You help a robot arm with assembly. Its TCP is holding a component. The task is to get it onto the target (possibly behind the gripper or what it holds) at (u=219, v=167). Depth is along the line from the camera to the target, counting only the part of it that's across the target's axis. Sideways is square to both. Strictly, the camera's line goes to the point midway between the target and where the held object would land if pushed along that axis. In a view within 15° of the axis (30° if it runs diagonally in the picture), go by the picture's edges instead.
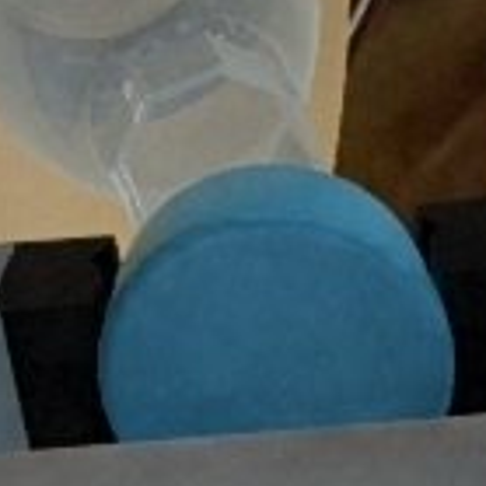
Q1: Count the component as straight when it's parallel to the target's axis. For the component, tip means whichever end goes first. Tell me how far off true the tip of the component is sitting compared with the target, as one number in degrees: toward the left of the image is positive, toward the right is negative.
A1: -9°
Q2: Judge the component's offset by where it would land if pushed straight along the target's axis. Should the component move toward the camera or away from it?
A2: toward
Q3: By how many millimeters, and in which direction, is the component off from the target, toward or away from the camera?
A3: 4 mm away from the camera
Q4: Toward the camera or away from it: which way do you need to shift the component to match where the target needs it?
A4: Toward
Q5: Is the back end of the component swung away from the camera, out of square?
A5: No
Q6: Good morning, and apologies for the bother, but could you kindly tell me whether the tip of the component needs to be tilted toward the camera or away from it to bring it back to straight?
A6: Toward
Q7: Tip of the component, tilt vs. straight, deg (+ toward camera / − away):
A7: -13°
